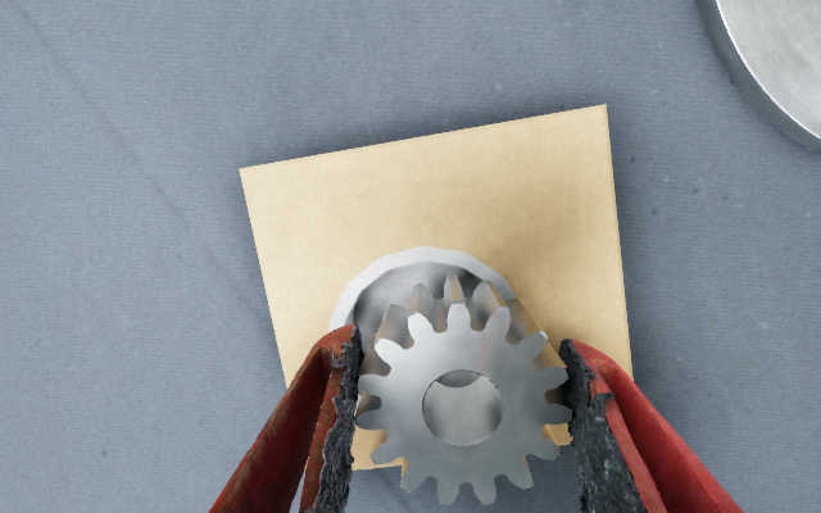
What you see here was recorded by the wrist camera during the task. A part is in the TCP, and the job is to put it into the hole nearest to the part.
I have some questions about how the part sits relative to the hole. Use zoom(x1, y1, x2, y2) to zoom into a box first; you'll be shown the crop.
zoom(290, 133, 670, 513)
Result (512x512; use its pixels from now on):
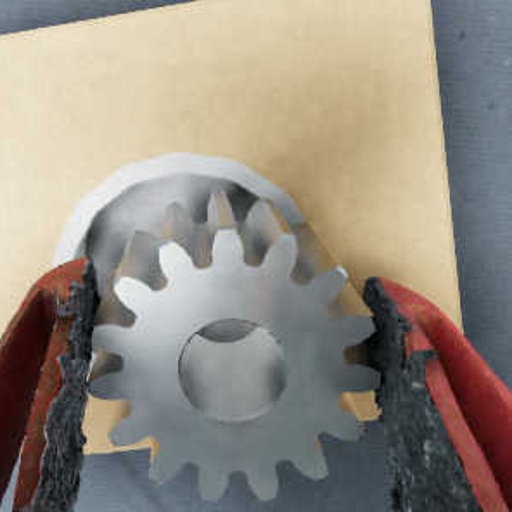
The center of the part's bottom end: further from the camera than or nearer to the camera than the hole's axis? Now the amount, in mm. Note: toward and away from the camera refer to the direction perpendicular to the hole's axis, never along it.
2 mm further
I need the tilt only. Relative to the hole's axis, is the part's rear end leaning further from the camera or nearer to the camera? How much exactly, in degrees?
0 deg
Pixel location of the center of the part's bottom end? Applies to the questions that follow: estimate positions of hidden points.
(223, 303)
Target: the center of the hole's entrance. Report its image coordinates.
(186, 288)
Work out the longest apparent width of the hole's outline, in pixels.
234
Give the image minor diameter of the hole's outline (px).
224
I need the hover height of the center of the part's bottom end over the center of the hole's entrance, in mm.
2
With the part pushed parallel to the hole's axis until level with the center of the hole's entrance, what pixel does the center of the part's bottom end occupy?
(223, 298)
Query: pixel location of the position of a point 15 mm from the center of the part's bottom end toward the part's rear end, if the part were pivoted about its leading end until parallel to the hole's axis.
(228, 339)
